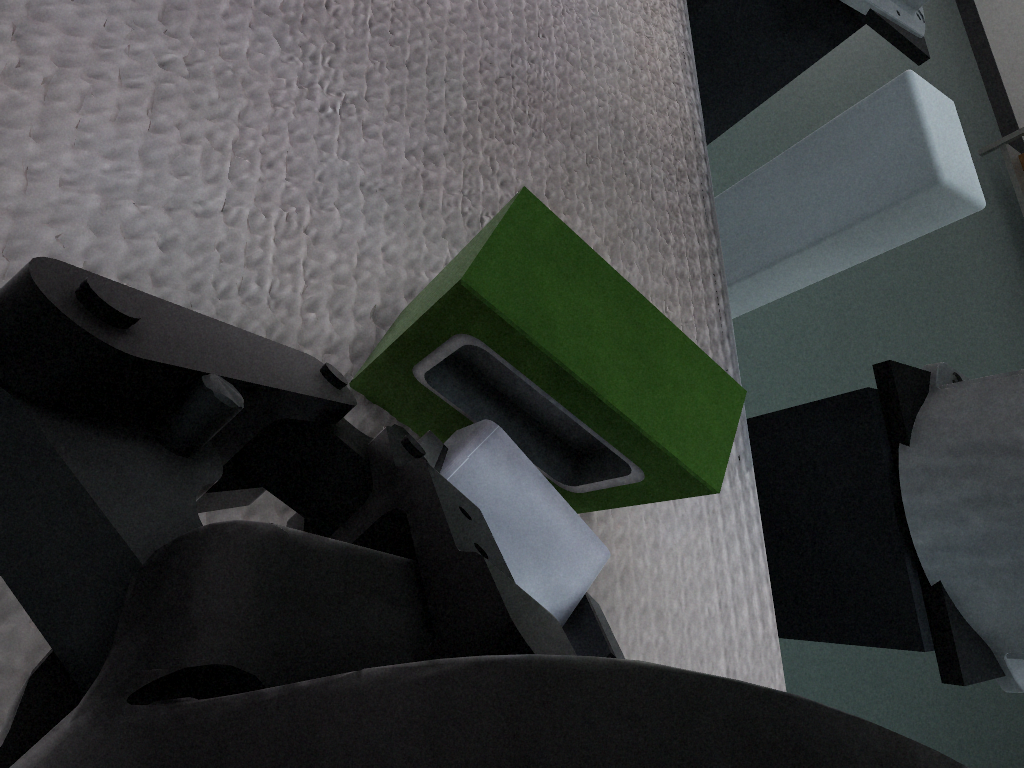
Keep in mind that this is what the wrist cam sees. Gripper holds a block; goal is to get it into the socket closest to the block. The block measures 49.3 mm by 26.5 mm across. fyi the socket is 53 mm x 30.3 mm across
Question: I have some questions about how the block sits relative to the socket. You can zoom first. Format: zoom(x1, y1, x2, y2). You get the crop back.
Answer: zoom(340, 330, 690, 680)
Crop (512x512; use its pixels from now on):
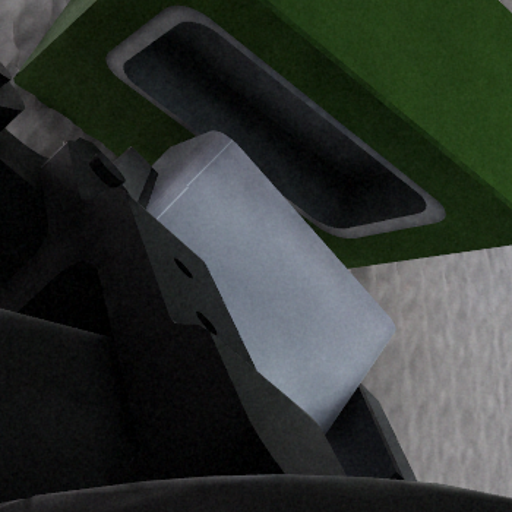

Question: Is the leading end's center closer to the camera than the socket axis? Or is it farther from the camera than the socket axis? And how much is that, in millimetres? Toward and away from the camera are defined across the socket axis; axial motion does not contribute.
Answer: farther, 17.4 mm

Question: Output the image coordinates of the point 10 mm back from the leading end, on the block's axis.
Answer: [244, 278]

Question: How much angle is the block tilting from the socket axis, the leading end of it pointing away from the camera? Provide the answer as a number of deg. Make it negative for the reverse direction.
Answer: 1

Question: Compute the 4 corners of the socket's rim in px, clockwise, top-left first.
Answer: [114, 69], [192, 13], [438, 209], [331, 231]

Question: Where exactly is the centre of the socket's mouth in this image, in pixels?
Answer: [271, 137]

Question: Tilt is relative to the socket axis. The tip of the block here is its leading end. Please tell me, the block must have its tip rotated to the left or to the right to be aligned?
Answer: To the left.

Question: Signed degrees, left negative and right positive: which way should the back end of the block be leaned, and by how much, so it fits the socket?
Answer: +14°

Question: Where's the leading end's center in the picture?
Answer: [277, 238]

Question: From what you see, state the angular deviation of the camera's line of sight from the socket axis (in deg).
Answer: 62°

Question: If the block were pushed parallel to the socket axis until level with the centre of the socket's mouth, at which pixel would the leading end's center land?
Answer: [296, 197]

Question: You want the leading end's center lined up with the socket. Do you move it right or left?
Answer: left

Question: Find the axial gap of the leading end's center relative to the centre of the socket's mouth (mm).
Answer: 9.1 mm

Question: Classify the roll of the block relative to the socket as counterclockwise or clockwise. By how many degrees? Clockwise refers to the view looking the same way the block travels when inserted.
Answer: counterclockwise, 1°

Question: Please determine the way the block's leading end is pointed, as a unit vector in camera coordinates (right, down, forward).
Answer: [0.61, -0.63, 0.49]
